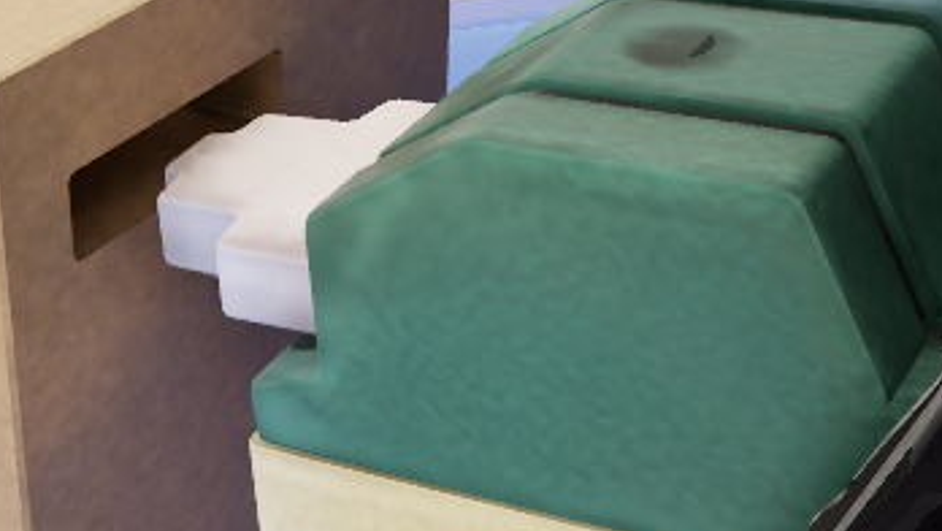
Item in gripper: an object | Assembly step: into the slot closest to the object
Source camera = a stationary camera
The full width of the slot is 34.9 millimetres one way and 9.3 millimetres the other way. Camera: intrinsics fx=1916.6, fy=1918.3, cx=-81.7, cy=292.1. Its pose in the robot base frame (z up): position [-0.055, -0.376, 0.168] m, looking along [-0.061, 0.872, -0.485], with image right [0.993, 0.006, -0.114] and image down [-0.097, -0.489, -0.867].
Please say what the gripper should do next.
Tilt the object's tail end 5.3° down in the image, pivoting on its leading end. Shift the object 2.9 mm up in the image and 0.7 mm towards the camera. Then slide it straight in.

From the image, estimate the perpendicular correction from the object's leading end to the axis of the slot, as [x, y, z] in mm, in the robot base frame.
[0.6, 0.7, 2.8]

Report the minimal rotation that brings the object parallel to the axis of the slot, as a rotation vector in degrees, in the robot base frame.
[3, 3, -3]

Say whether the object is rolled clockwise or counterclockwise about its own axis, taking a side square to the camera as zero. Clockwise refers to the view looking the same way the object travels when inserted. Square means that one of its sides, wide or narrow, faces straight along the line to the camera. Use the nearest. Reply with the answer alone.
Counterclockwise
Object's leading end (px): (188, 182)
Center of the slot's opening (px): (182, 150)
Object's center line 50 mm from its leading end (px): (709, 263)
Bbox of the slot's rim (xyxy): [67, 45, 283, 265]
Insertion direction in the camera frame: [-0.73, -0.26, 0.63]
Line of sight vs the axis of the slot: 57.1°
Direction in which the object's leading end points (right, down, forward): [-0.76, -0.17, 0.63]
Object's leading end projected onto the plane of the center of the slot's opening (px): (178, 180)
